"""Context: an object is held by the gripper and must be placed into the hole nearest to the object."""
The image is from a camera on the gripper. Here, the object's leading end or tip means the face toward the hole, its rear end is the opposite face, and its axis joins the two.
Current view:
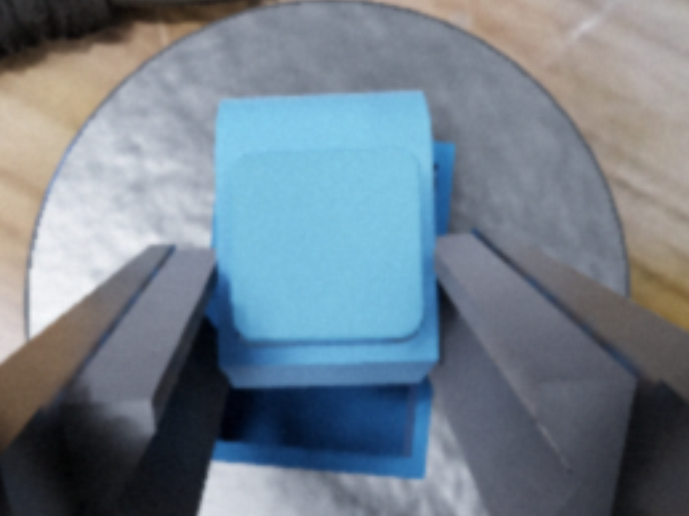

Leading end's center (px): [323, 247]
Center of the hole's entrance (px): [322, 302]
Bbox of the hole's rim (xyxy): [208, 149, 438, 457]

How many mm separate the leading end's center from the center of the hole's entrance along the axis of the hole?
Hard to tell when looking along the axis: roughly 1 to 16 mm. A side view would settle it.
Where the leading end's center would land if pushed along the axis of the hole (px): [323, 260]
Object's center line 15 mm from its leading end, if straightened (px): [323, 217]

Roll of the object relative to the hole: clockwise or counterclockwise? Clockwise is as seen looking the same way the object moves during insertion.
Counterclockwise

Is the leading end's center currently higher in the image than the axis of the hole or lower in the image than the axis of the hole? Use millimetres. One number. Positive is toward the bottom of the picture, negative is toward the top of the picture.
-7.8

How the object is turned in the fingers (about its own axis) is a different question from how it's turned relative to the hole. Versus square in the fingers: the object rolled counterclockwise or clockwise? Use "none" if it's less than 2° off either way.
none

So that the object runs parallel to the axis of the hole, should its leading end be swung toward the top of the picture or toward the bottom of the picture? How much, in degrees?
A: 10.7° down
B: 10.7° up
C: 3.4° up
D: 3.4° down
C
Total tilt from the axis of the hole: 3.5°
